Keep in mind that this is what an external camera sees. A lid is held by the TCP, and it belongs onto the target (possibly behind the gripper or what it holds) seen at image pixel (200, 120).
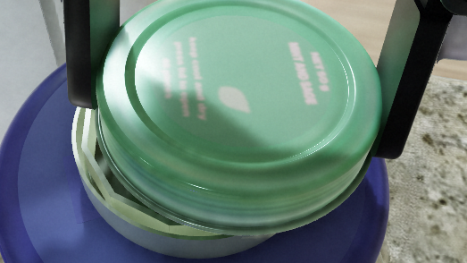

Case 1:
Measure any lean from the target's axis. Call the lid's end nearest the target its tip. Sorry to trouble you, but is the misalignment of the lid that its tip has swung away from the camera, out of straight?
No
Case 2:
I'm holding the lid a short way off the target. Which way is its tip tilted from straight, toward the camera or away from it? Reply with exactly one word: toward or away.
toward
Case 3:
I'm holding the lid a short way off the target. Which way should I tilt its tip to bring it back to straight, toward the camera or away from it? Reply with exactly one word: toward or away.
away
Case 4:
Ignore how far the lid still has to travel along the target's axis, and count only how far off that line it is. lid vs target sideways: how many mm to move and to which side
9 mm, left
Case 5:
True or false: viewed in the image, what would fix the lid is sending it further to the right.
False
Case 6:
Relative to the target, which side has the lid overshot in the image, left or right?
Right
